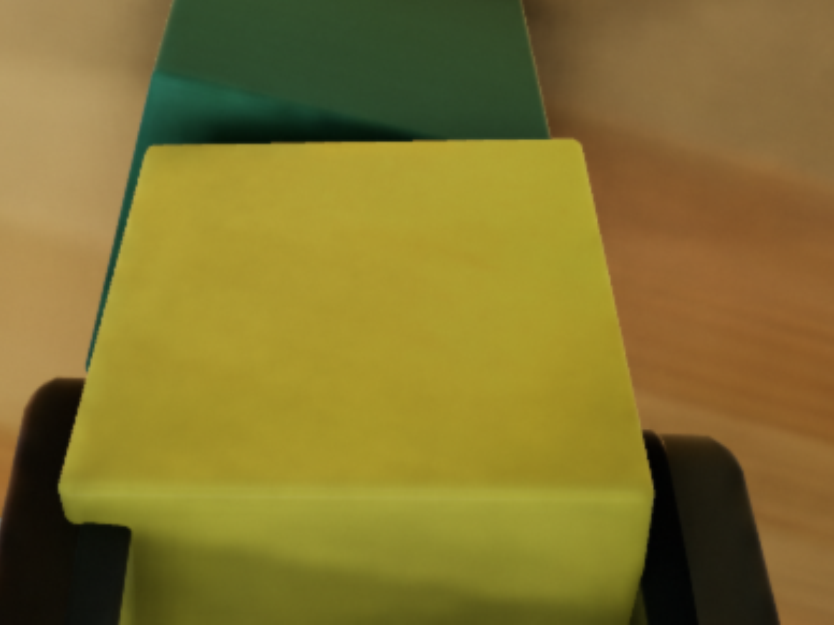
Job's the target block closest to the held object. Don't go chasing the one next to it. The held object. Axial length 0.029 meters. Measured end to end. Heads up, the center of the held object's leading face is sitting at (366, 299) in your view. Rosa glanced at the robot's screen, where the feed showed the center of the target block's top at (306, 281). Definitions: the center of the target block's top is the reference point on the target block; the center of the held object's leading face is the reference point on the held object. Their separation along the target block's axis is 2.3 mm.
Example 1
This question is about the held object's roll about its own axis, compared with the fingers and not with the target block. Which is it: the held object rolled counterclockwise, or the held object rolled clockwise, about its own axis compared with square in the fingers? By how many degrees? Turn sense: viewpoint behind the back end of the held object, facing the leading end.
6° counterclockwise
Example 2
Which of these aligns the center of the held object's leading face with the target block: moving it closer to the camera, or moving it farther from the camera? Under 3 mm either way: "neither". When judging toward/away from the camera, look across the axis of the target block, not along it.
neither
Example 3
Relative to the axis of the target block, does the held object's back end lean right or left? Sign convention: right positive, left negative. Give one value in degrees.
-1
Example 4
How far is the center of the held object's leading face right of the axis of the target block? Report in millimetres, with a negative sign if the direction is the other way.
4
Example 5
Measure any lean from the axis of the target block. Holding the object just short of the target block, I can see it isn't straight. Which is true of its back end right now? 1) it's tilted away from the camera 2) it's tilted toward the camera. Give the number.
1
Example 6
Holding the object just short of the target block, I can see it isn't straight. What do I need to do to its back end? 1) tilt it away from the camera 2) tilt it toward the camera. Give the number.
2
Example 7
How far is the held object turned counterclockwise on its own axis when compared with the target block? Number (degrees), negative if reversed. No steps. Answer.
18
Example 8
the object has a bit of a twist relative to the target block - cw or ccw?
ccw
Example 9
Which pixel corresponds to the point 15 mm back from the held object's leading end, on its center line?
(363, 461)
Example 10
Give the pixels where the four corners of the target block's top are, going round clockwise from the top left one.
(149, 70), (565, 170), (435, 456), (79, 378)
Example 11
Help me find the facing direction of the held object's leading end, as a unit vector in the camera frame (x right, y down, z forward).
[0.06, -0.56, 0.83]
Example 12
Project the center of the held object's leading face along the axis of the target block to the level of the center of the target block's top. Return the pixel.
(366, 278)
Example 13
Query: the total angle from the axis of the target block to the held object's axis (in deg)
2
